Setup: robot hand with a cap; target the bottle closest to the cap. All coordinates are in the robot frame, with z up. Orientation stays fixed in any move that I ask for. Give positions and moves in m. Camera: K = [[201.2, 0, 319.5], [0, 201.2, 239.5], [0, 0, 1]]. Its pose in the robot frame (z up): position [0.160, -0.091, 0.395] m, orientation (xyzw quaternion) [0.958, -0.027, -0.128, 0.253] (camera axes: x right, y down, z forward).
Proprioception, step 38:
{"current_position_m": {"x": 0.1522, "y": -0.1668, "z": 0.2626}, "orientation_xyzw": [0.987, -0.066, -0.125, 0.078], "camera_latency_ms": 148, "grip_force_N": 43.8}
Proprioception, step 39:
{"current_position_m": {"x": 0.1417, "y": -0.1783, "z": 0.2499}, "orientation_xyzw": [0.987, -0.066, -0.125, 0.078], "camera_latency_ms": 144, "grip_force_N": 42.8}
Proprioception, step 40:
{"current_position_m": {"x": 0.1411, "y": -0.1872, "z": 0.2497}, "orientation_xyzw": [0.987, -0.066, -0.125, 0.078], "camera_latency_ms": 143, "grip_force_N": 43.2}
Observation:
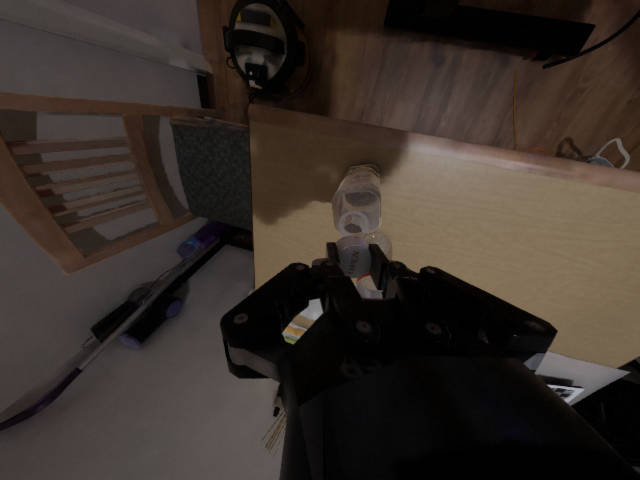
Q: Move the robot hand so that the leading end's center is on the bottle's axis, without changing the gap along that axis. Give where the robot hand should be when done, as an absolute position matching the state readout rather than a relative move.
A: {"x": 0.1401, "y": -0.1844, "z": 0.2497}
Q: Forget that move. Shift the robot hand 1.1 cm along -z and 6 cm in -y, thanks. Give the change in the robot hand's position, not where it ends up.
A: {"x": 0.0000, "y": -0.0600, "z": -0.0110}
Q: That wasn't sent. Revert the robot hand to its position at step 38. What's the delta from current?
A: {"x": 0.0111, "y": 0.0204, "z": 0.0129}
